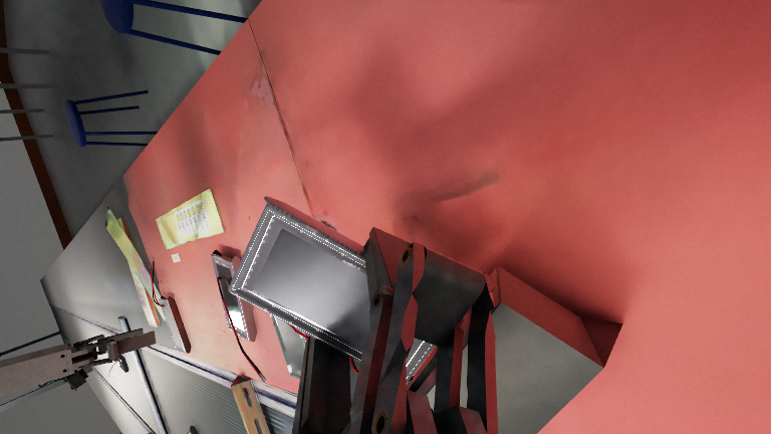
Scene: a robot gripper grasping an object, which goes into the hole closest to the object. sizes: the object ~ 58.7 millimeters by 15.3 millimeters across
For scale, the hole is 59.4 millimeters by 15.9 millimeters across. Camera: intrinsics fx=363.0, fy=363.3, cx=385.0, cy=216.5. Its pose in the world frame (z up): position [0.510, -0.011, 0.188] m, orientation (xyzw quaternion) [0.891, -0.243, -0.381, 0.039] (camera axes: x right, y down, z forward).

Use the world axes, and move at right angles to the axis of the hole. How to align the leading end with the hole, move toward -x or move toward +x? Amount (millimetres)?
-x, 4.4 mm

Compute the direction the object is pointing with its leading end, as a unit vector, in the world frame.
[0.27, -0.83, -0.49]

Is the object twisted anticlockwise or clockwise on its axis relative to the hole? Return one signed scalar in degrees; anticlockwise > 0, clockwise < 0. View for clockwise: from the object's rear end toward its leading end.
0.8

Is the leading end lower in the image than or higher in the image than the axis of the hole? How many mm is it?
higher, 9.9 mm

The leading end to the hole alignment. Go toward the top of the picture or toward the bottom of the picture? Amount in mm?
down, 9.9 mm

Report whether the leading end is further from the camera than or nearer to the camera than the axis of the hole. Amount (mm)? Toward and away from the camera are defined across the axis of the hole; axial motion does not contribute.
Unclear from this view: probably between 7.0 mm nearer and 3.0 mm further. I'd look again from closer, or from another side.

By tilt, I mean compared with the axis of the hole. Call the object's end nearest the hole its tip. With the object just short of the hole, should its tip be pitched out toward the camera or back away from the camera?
Out toward the camera

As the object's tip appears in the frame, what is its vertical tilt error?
Tip tilted up

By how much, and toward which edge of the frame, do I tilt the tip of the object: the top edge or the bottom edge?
5.0° toward the bottom edge

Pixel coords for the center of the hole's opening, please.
(432, 364)

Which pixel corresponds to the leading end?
(437, 345)

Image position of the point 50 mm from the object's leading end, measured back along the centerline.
(358, 302)

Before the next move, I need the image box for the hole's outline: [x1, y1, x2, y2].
[402, 323, 461, 407]

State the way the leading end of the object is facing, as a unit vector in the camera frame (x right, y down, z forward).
[0.87, 0.49, 0.06]

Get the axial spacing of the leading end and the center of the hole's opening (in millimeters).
2.2 mm

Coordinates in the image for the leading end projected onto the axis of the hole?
(428, 362)
